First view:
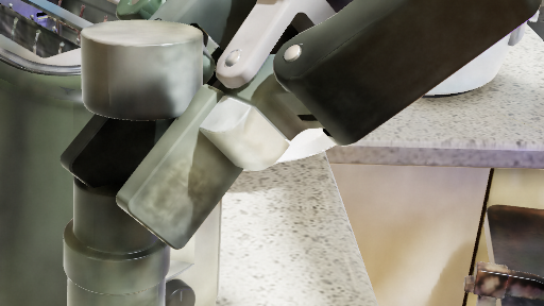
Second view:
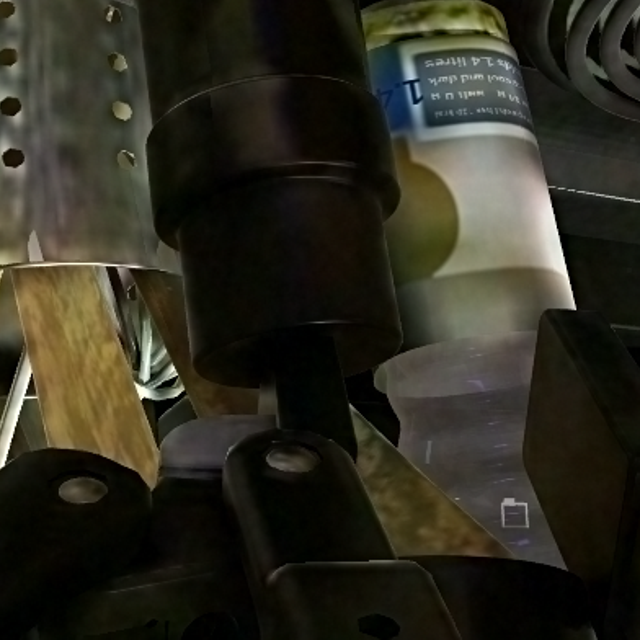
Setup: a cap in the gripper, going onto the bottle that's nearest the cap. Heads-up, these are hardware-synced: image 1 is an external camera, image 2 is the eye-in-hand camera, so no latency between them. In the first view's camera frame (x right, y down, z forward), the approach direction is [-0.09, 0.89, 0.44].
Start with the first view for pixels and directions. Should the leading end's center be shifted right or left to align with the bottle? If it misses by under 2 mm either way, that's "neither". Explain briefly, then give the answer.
Leading end at [142, 104], bottle at [119, 175]
Gap along the axis ≈ 26.5 mm
Pushed straight on, it lands at [139, 195]
Its miss has a component of 21.2 px right
Scale that way ≈ 3.74 px/mm
Offset = 21.2 / 3.74 = 5.7 mm
=> Left

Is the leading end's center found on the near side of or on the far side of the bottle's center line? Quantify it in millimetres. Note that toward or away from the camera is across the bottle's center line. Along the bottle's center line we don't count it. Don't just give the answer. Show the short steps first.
The first view: leading end at [142, 104], bottle at [119, 175]
The second view: leading end at [446, 583], bottle at [298, 358]
Let g be the gap along the axis, d the offset away from the first view's camera, and s the offset to the right in the first view
s ≈ 5.7 mm
In the first view it looks 18.1 mm out along the axis: 0.88 g + 0.47 d - 0.01 s = 18.1
In the second view it looks 12.4 mm across the axis (right is positive): -0.81 d + 0.59 s = 12.4
Solving: g = 26.6 mm, d = -11.2 mm
=> 11.2 mm to the near side

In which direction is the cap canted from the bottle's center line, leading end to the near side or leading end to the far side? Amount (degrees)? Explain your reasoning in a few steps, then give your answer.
If it were straight, the cap would be seen about 66° from end-on
It's seen about 74° from end-on
Its rear end leans 74 - 66 = 8° to the far side, so its leading end points to the near side
=> 8° to the near side
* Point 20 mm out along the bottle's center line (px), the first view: [120, 109]
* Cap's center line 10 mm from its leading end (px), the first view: [142, 66]
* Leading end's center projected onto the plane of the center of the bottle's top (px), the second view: [404, 349]

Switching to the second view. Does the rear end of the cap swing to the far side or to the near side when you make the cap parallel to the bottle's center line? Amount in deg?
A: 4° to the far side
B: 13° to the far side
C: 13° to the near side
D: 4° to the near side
A
